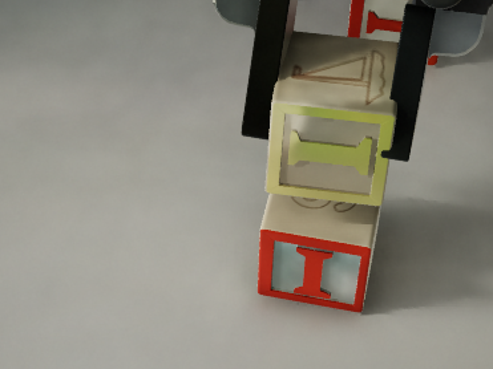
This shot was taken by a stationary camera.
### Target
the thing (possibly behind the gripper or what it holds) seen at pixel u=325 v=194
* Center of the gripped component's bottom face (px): [327, 162]
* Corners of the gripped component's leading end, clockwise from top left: [277, 119], [387, 132], [382, 207], [264, 193]
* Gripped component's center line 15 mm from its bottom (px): [333, 116]
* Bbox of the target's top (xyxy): [259, 143, 388, 249]
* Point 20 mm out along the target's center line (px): [330, 144]
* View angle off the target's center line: 40 deg
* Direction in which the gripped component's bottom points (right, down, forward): [-0.04, 0.76, 0.65]
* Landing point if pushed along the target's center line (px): [324, 193]
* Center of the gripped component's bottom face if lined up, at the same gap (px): [328, 162]
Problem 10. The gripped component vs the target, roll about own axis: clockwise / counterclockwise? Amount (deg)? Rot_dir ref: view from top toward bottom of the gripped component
4 deg counterclockwise
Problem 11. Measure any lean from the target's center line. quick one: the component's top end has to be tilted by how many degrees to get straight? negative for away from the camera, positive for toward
+9°
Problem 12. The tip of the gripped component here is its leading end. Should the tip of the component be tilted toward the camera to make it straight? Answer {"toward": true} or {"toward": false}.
{"toward": false}
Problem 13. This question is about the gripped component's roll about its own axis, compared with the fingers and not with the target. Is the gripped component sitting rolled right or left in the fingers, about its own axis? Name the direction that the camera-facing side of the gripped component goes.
Right
